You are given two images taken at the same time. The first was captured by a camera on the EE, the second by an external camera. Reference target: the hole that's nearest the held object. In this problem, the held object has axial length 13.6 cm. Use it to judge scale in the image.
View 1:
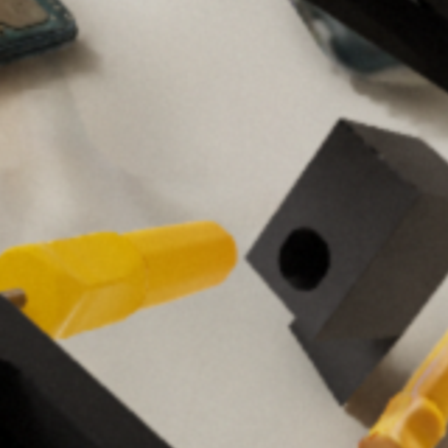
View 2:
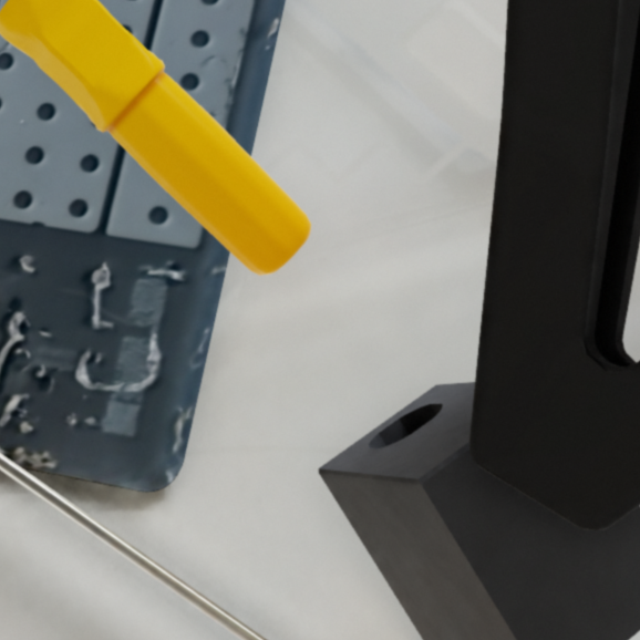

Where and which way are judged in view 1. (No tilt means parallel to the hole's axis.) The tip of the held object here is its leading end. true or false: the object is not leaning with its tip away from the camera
false
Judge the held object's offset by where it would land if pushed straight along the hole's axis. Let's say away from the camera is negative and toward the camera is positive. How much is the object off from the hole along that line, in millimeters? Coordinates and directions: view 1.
+2.9 mm
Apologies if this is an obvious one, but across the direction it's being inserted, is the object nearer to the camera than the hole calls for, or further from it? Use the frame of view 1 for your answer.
nearer
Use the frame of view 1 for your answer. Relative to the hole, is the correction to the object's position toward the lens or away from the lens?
Away from the lens
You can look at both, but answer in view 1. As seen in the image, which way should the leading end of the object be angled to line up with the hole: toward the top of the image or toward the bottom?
bottom
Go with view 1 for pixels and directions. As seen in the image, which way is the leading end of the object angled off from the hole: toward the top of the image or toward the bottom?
top
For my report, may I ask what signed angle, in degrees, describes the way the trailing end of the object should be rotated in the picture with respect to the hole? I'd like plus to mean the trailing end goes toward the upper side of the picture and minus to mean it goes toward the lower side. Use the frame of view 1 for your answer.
+8°
